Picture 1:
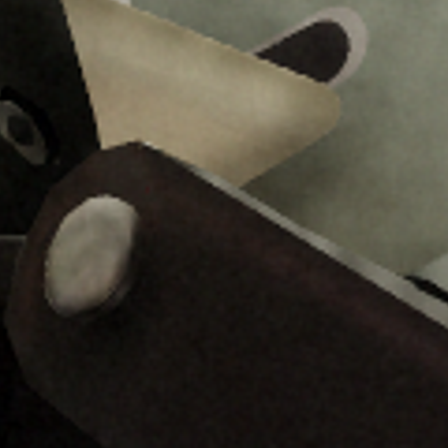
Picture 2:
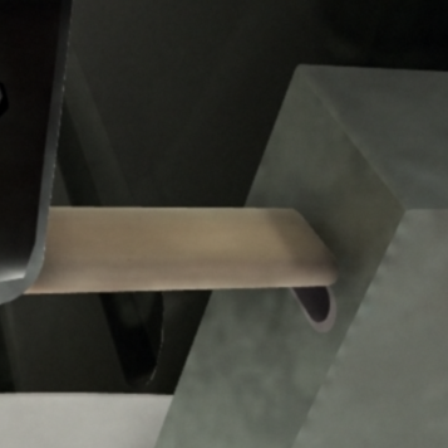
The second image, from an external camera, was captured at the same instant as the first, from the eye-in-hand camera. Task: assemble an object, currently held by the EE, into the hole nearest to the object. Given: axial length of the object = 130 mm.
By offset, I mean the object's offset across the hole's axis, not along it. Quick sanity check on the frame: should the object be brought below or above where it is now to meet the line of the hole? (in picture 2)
Below
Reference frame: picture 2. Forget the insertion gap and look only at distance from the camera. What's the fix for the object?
Move it away from the camera.
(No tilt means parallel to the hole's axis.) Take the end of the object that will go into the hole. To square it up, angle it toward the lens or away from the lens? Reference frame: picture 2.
Toward the lens
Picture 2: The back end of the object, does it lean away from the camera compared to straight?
No
